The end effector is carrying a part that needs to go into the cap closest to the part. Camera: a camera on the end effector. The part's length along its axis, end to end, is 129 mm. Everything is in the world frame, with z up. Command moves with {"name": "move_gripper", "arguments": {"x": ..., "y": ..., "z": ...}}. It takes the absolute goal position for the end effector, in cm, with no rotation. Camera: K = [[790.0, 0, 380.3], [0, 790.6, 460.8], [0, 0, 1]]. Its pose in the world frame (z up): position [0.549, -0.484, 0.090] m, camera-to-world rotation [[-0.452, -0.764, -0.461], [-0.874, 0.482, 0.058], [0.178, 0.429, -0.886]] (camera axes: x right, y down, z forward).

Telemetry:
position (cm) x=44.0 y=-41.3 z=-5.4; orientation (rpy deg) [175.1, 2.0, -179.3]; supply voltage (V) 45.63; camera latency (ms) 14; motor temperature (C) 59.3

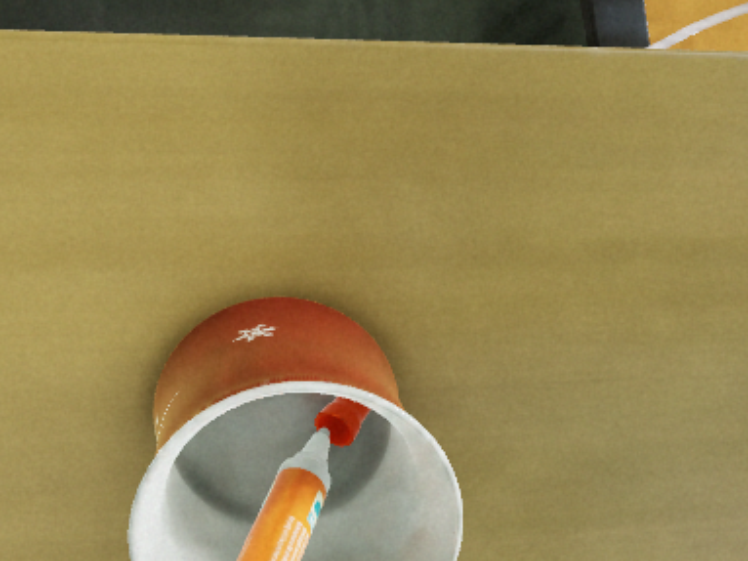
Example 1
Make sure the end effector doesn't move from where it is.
{"name": "move_gripper", "arguments": {"x": 44.0, "y": -41.3, "z": -5.4}}
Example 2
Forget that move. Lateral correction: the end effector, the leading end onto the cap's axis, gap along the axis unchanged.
{"name": "move_gripper", "arguments": {"x": 43.7, "y": -41.2, "z": -5.5}}
